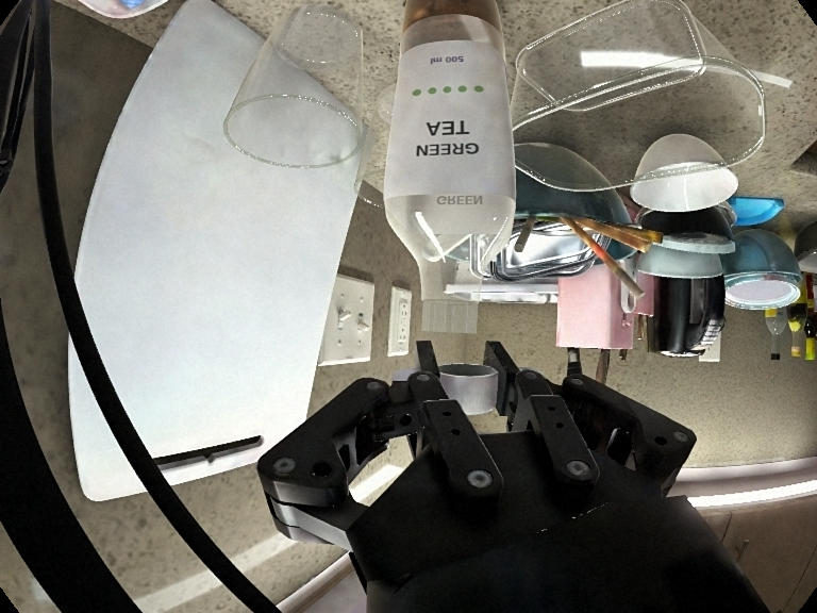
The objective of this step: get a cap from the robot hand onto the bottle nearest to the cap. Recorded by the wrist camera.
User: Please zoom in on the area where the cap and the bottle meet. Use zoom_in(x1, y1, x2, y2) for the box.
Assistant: zoom_in(380, 290, 550, 460)
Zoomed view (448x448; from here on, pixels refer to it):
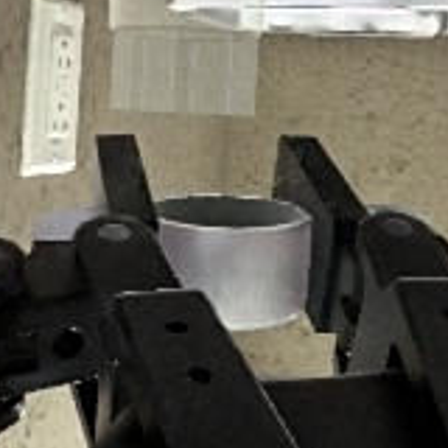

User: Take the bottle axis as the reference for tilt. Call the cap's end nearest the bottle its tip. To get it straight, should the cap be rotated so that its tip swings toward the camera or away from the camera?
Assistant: Away from the camera

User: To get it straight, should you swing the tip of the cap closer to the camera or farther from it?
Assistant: farther
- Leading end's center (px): (224, 210)
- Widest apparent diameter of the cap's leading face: 176 px
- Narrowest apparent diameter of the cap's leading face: 36 px
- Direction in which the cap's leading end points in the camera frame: [0.03, -1.00, -0.02]
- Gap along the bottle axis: 16.4 mm
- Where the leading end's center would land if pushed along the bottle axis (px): (230, 115)
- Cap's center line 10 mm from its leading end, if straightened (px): (220, 267)
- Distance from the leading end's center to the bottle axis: 8.6 mm
